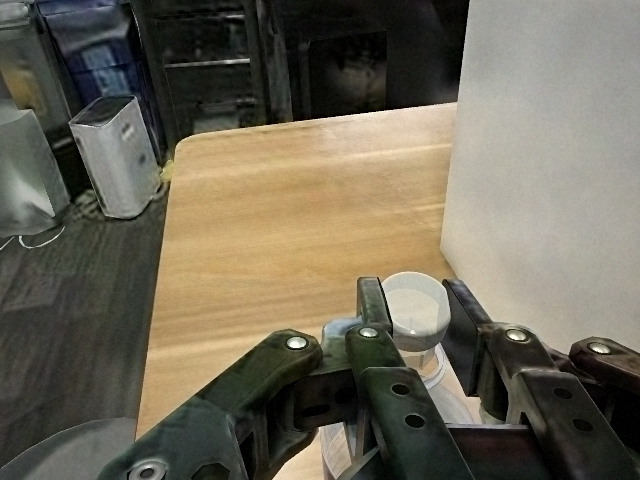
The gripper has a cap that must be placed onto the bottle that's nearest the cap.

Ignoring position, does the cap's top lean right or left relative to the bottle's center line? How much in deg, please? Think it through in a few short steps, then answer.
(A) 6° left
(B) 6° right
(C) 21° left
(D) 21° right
Bottom at (409, 318)
10 mm back along its center line: (414, 302)
If it were straight, that would be at (411, 297)
The difference has a component of 3.4 px right
At about 3.1 px/mm, that's 3.4 / 3.1 = 1.1 mm
Its top leans asin(1.1 / 10) = 6° that way, so its bottom points left
So: B
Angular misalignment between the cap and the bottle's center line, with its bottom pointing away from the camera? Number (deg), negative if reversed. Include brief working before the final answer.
Bottom at (409, 318)
10 mm back along its center line: (414, 302)
If it were straight, that would be at (411, 297)
The difference has a component of 4.2 px toward the camera
At about 2.08 px/mm, that's 4.2 / 2.08 = 2.0 mm
Its top leans asin(2.0 / 10) = 12° that way, so its bottom points away from the camera
So: 12
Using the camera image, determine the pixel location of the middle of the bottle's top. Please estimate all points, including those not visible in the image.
(406, 335)
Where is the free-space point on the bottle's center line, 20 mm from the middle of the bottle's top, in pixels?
(410, 293)
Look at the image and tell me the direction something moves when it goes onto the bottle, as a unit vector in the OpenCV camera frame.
[0.05, 0.81, 0.59]
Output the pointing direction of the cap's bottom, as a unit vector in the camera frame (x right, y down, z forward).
[-0.02, 0.66, 0.75]
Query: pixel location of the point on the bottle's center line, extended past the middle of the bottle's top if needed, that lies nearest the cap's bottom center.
(408, 319)
